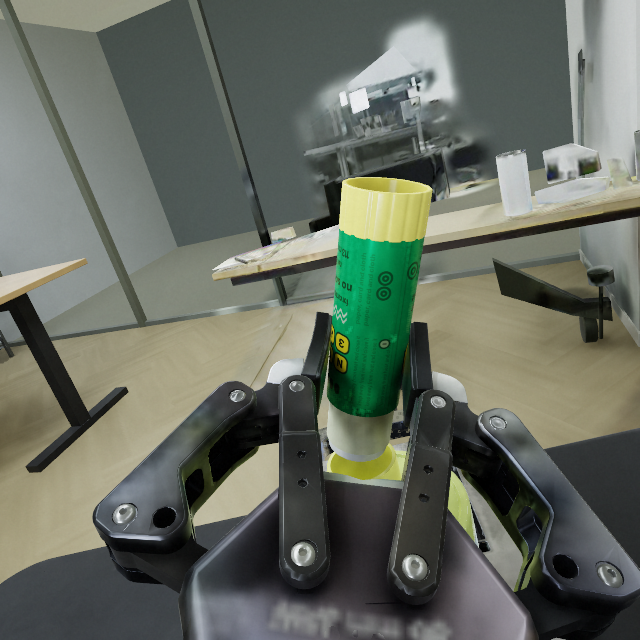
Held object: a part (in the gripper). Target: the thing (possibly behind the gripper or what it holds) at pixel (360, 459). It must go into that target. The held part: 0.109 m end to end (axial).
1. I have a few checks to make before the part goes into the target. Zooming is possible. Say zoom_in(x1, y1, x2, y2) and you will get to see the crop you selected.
zoom_in(160, 220, 470, 530)
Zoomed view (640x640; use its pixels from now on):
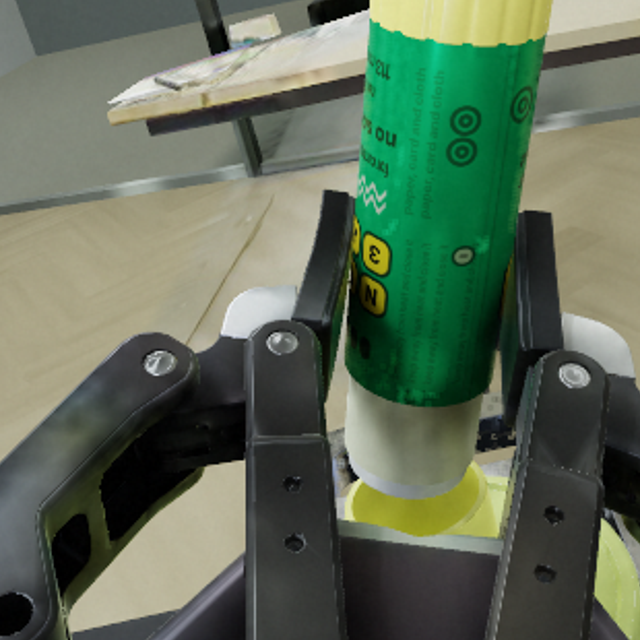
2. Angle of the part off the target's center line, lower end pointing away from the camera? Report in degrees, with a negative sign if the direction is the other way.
6
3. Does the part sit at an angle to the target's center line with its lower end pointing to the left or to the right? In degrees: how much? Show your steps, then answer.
Lower end at (407, 460)
50 mm back along its center line: (431, 249)
If it were straight, that would be at (347, 249)
The difference has a component of 80.2 px to the right
At about 5.27 px/mm, that's 80.2 / 5.27 = 15.2 mm
Its upper end leans asin(15.2 / 50) = 18° that way, so its lower end points to the left
Final answer: left, 18°
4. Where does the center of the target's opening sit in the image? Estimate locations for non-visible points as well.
(414, 494)
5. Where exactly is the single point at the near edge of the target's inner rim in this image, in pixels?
(427, 537)
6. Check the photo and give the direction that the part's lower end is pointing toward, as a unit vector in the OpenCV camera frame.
[-0.06, 0.90, 0.43]
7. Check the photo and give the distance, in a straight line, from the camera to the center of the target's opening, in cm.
22.1 cm
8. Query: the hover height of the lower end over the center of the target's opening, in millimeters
8.7 mm
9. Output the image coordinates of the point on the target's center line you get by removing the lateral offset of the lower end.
(405, 462)
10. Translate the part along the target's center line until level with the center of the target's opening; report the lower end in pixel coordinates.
(416, 493)
